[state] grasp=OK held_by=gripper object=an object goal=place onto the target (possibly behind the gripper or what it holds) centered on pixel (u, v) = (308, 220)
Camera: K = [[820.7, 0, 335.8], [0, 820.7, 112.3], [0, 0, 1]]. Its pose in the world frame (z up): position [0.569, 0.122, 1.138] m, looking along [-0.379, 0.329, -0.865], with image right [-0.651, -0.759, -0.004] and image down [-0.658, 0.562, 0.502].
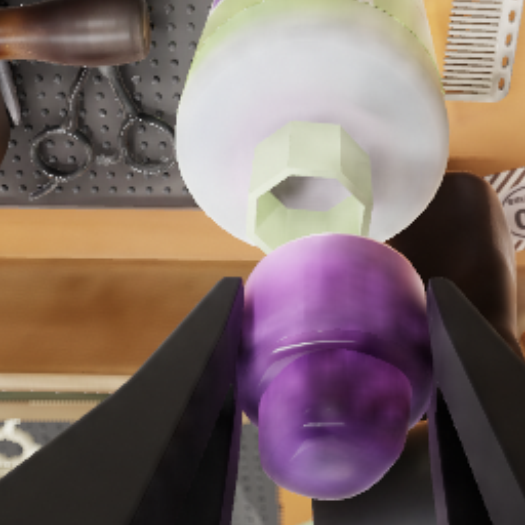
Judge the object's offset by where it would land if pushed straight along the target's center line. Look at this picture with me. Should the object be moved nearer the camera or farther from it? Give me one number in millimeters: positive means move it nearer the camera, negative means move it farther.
+1.5 mm
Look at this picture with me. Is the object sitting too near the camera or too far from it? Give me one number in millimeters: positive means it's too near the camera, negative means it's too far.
-1.5 mm
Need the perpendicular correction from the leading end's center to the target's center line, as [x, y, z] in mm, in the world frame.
[4.2, 2.2, 0.0]
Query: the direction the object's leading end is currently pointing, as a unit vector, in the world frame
[0.06, -0.03, -1.00]
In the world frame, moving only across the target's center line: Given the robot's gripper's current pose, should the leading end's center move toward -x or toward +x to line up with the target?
+x
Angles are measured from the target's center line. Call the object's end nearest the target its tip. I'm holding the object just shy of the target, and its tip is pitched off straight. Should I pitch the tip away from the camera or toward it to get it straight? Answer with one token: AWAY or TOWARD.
AWAY
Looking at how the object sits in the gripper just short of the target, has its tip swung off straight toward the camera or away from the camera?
Its tip has swung 3° toward the camera.
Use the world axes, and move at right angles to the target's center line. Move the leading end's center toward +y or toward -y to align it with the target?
+y
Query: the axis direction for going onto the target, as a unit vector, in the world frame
[0.00, 0.00, -1.00]
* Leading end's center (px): (334, 297)
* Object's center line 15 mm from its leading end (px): (335, 378)
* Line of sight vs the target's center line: 38 degrees
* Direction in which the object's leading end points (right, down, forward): [-0.01, -0.55, 0.83]
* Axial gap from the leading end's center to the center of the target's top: 16.7 mm
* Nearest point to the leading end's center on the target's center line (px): (304, 288)
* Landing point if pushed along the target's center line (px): (334, 228)
